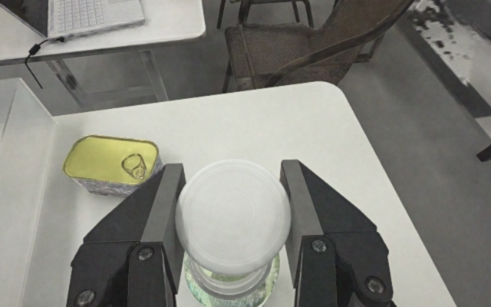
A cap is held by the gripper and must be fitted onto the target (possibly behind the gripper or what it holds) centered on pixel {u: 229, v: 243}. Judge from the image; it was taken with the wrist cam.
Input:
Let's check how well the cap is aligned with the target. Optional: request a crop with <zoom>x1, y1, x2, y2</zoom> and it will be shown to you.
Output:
<zoom>140, 127, 320, 307</zoom>
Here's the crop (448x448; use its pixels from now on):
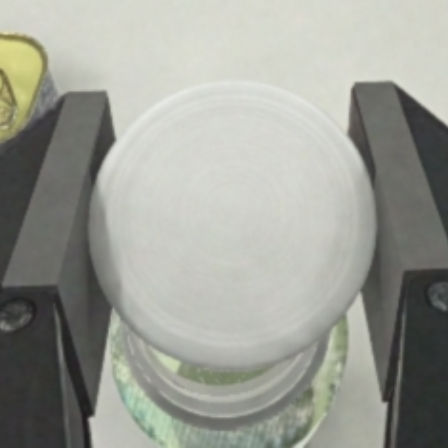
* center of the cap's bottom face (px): (235, 226)
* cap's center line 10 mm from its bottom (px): (233, 214)
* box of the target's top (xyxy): [125, 199, 317, 396]
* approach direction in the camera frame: [0.00, 0.54, 0.84]
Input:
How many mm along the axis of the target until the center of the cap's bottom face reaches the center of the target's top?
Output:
Can't tell exactly when looking along the axis: probably 17 to 31 mm. A look from the side would settle it.
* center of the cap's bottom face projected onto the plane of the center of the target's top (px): (239, 278)
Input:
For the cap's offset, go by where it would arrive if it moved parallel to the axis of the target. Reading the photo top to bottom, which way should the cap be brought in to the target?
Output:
Toward the bottom
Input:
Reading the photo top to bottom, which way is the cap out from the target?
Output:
Toward the top
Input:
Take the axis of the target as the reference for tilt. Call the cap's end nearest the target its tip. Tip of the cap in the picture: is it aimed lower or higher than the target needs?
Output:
higher
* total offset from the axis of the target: 4 mm
